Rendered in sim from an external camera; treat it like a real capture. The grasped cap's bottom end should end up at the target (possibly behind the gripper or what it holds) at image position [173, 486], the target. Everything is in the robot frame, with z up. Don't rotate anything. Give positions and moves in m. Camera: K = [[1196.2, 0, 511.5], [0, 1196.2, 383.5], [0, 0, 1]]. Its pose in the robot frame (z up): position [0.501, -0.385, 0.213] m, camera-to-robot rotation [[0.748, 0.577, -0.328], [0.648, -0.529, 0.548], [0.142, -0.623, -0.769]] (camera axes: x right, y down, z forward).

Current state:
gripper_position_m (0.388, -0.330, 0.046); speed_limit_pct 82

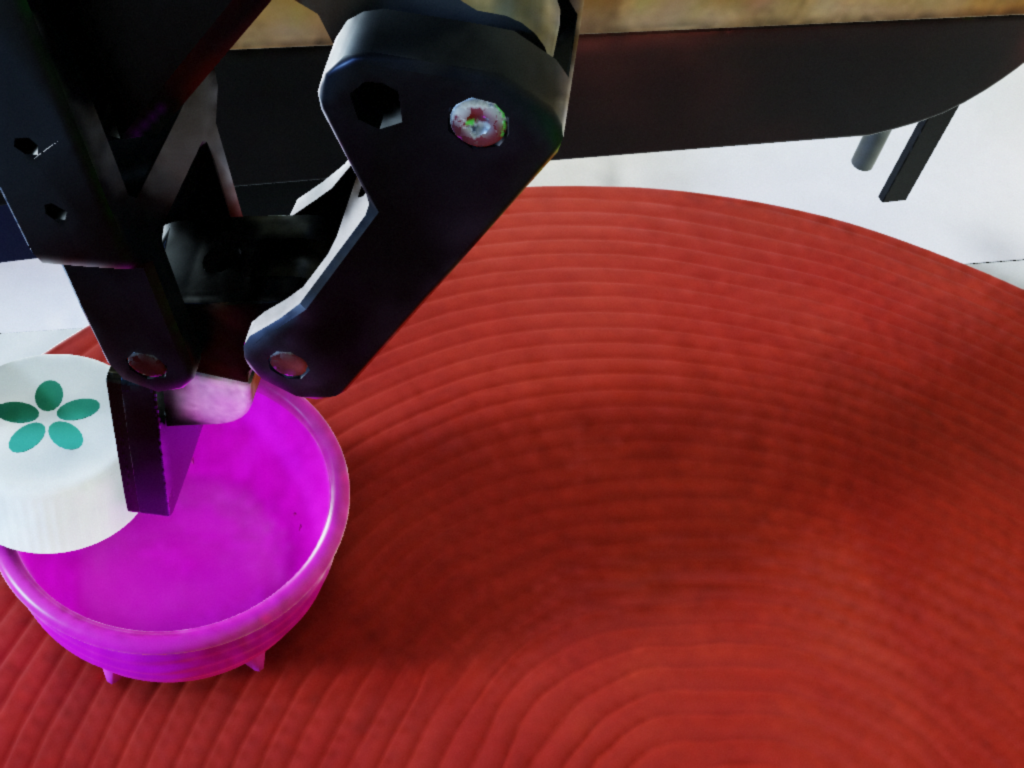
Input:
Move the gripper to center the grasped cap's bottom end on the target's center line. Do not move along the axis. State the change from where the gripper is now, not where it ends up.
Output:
(0.011, 0.014, 0.000)
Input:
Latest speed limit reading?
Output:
82%
